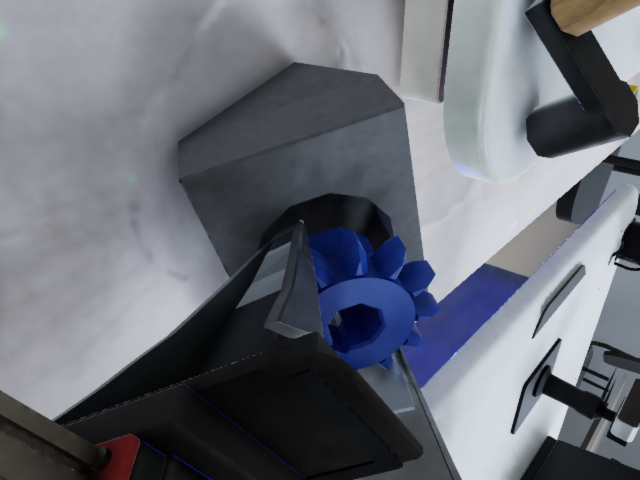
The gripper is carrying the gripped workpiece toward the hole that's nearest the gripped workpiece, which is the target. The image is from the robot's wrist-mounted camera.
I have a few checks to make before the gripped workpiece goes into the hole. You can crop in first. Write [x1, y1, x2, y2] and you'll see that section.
[240, 100, 520, 380]
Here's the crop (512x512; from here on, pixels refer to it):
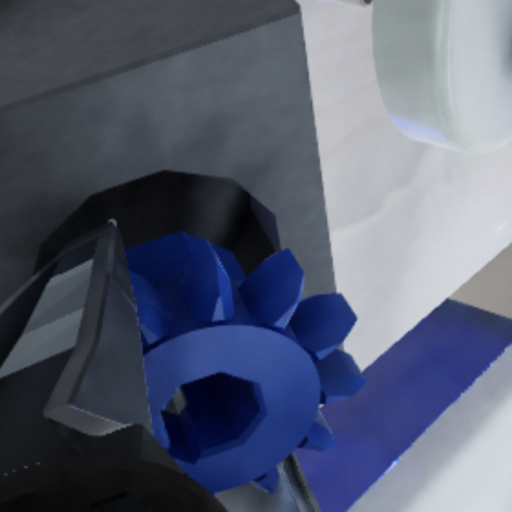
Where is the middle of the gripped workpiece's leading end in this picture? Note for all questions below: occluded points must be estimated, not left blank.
(167, 298)
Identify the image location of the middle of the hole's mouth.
(158, 282)
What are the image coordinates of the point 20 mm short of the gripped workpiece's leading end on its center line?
(195, 372)
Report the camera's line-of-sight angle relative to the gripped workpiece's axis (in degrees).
38 degrees
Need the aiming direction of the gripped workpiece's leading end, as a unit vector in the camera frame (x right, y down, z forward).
[-0.20, -0.54, 0.82]
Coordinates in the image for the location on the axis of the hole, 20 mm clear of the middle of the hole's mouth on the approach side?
(189, 361)
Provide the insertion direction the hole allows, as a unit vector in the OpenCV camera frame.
[-0.23, -0.60, 0.76]
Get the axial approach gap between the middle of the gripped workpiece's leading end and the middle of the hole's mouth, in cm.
0.20 cm
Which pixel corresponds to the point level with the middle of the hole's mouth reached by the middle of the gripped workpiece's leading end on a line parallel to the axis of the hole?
(165, 291)
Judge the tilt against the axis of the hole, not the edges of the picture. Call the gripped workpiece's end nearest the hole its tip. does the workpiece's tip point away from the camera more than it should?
yes
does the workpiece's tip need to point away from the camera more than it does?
no
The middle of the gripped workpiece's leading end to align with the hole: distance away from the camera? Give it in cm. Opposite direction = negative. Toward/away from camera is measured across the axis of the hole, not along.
-0.25
